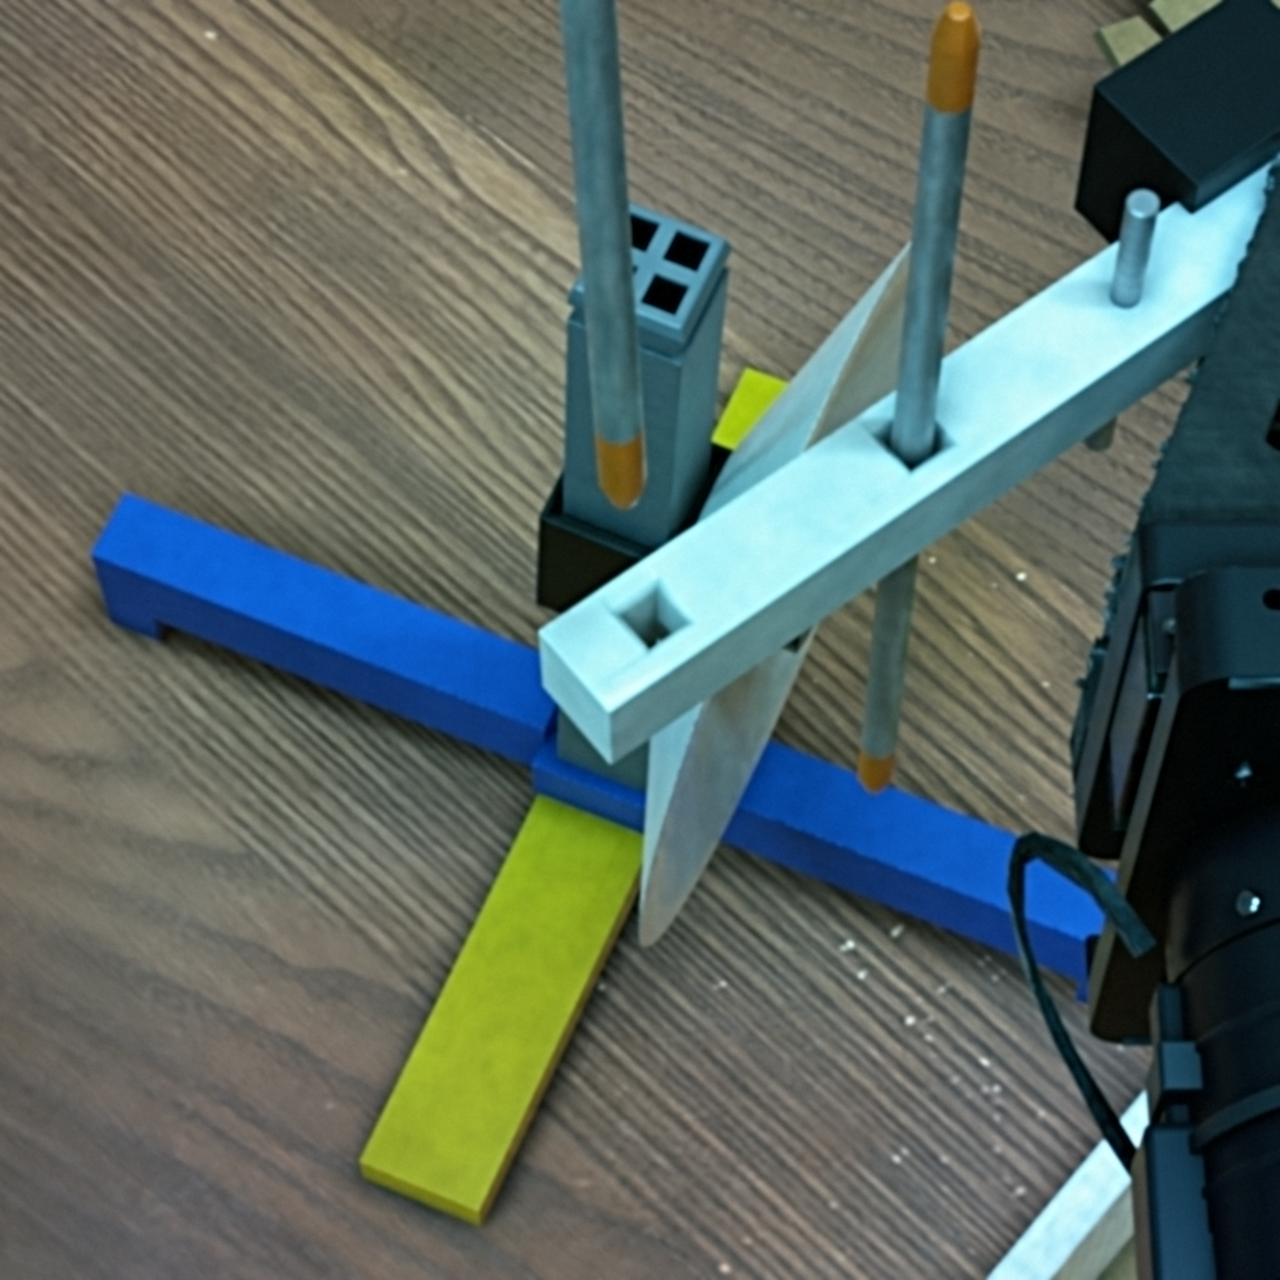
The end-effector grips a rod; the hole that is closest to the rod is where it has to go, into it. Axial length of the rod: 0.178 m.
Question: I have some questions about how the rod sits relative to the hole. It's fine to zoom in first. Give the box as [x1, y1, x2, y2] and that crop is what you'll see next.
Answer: [480, 280, 870, 670]
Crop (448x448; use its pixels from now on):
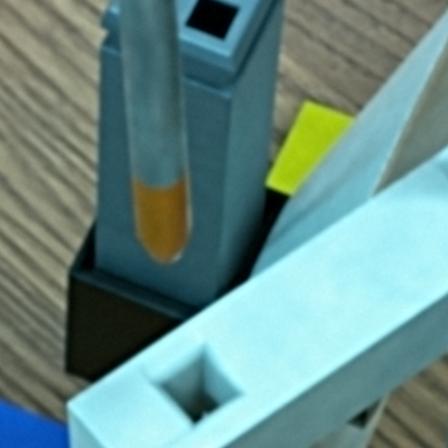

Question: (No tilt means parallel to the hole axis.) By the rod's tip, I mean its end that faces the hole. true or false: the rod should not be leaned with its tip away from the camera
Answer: false

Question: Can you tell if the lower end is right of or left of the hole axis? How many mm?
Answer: left, 3 mm

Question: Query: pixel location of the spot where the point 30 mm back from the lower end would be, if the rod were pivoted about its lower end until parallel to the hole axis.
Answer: (163, 92)

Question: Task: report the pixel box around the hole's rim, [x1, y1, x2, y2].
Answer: [156, 348, 242, 424]

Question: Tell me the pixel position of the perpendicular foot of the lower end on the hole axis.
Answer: (199, 253)

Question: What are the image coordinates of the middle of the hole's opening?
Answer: (199, 386)

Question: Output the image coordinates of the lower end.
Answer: (165, 254)

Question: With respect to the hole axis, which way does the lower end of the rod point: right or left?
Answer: right

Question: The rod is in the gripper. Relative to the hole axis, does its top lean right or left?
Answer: left

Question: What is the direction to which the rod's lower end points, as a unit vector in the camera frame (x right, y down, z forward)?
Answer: [0.04, 0.56, 0.83]

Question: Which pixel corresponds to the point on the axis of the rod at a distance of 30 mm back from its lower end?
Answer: (151, 59)

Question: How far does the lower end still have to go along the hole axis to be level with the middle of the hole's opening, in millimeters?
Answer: 28 mm
